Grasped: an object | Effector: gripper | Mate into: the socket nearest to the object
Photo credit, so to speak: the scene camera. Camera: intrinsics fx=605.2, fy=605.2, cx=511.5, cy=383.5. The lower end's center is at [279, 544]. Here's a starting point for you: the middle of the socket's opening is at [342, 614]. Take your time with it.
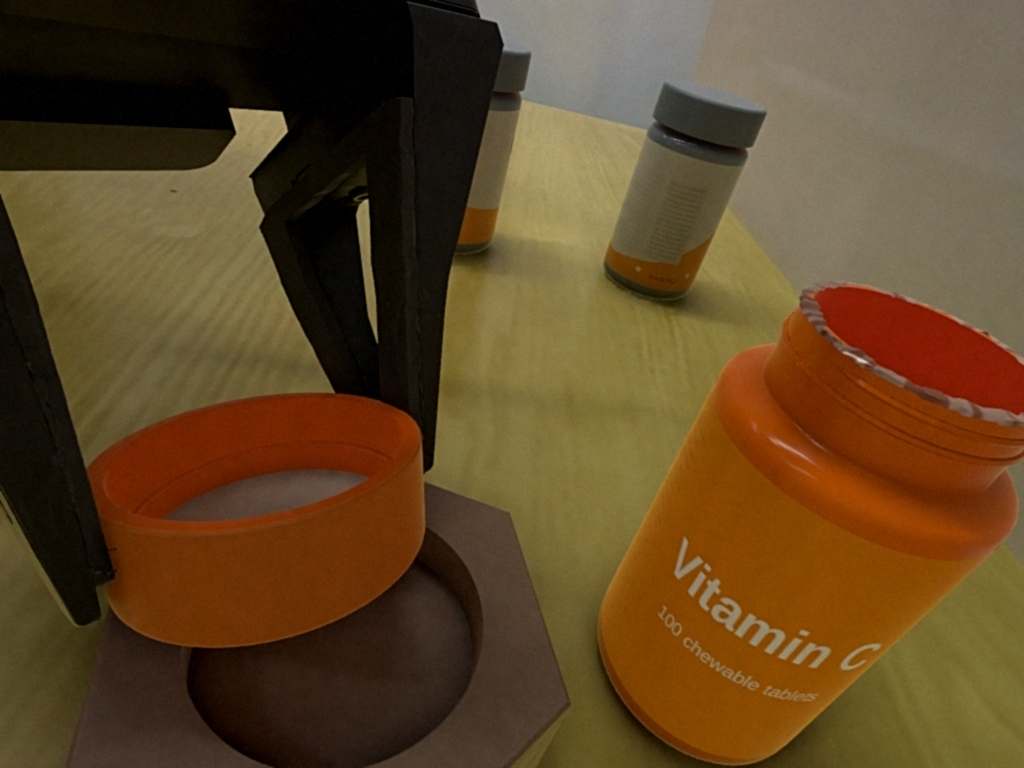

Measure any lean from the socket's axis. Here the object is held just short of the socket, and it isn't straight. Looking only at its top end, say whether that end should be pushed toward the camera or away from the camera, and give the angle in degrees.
Toward the camera, 19.0°
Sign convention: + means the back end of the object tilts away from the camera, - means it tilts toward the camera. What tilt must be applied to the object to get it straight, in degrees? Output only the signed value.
-19.0
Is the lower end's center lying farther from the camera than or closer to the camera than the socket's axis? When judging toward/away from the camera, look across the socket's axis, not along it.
Farther
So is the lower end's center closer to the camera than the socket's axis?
No
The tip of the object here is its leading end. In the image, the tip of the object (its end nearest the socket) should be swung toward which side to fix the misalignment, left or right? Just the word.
left
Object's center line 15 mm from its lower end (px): [267, 465]
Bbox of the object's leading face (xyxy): [109, 475, 425, 652]
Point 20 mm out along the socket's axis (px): [349, 542]
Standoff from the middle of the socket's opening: 0.0105 m
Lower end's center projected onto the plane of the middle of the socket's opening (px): [279, 580]
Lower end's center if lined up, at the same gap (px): [346, 578]
